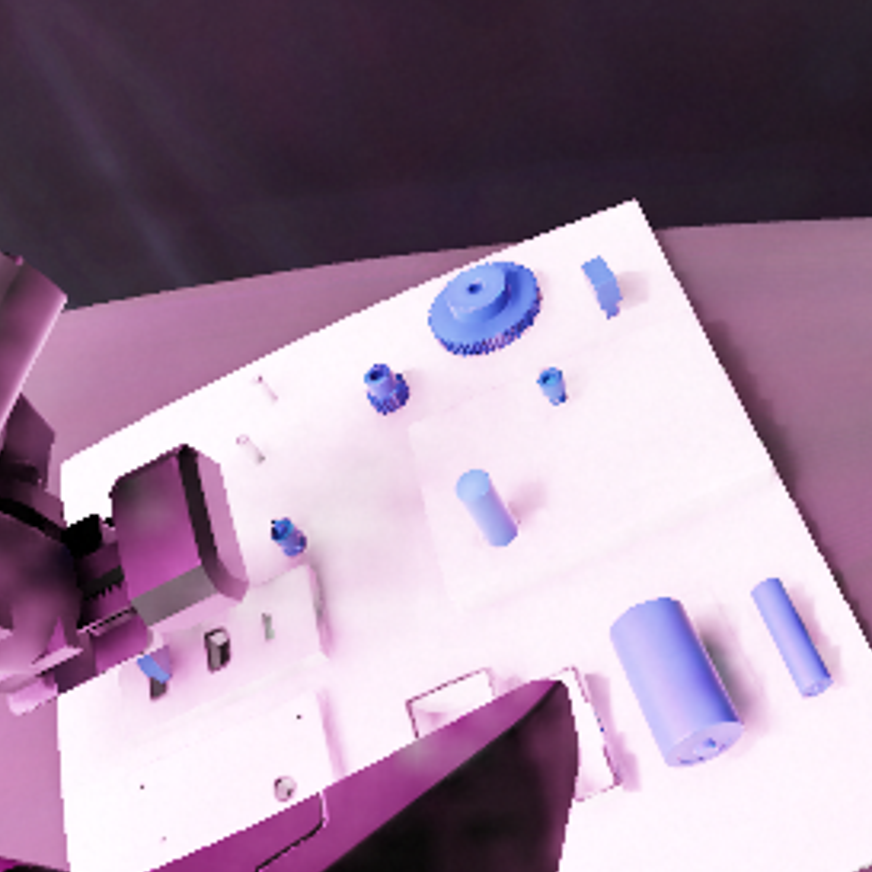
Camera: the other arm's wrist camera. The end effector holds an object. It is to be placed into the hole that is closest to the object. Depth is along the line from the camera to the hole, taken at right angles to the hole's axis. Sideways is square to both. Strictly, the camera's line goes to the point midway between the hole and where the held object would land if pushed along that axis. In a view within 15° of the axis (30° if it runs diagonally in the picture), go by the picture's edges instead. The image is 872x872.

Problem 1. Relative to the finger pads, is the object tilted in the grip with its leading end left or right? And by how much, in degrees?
Hard to tell from this view: probably between 16° left and 19° right. I'd look again from closer, or from another side.

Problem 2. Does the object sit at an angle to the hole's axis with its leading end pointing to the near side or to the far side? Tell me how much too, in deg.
Can't tell exactly from this view: probably between 16° to the near side and 12° to the far side. A closer look or another angle would help.

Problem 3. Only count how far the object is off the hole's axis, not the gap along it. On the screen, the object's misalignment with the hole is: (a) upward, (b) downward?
(a) upward

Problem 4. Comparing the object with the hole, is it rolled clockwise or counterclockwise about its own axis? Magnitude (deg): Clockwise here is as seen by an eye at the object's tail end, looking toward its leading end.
Unclear from this view: probably between 4° clockwise and 25° counterclockwise. I'd look again from closer, or from another side.

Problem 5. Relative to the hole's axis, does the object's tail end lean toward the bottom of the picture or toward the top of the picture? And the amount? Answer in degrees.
Can't tell exactly from this view: somewhere between 15° up and 12° down. I'd look again from closer, or from another side.

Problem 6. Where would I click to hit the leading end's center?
(165, 664)

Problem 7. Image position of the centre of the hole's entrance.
(157, 677)

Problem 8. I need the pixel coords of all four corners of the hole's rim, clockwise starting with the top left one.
(150, 663), (162, 657), (165, 692), (153, 698)

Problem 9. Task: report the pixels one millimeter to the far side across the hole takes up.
1.4

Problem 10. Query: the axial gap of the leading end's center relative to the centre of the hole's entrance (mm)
1.2 mm

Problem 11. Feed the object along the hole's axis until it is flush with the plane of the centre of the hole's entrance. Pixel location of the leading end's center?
(167, 665)

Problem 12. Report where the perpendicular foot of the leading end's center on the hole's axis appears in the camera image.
(156, 676)
